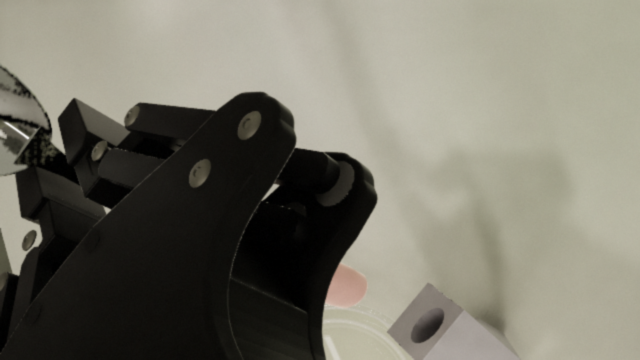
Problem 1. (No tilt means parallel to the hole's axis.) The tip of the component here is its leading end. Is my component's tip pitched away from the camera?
Yes.
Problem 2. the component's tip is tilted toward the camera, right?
no
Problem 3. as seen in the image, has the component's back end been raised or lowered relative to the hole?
it's been lowered.
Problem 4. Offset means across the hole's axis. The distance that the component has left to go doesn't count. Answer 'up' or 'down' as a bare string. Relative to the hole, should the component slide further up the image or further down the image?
up
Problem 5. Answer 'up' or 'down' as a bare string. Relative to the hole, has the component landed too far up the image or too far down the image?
down
